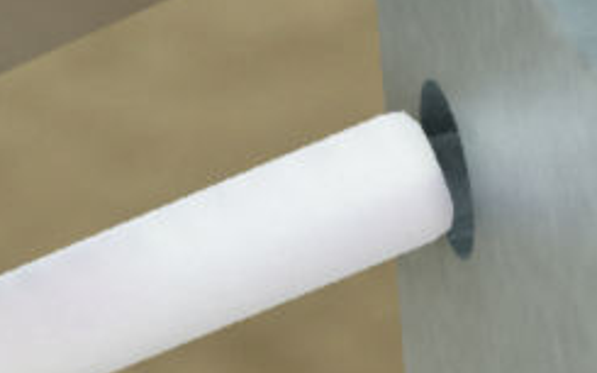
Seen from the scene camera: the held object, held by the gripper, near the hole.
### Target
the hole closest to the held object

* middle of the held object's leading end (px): [435, 166]
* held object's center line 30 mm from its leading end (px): [119, 297]
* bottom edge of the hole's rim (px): [465, 261]
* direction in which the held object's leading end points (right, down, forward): [0.92, -0.38, 0.03]
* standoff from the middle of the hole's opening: 0.14 cm
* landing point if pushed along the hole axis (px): [450, 163]

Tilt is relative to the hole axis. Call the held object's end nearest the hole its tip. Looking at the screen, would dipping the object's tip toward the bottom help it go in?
Yes

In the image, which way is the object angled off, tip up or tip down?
Tip up

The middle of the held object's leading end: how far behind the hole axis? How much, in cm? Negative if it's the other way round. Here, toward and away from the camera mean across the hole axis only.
-0.18

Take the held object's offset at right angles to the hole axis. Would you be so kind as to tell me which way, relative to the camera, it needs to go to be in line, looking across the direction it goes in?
Away from the camera

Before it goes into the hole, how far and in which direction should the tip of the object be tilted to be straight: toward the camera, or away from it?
7° away from the camera

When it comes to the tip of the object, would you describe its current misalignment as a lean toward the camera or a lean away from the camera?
Toward
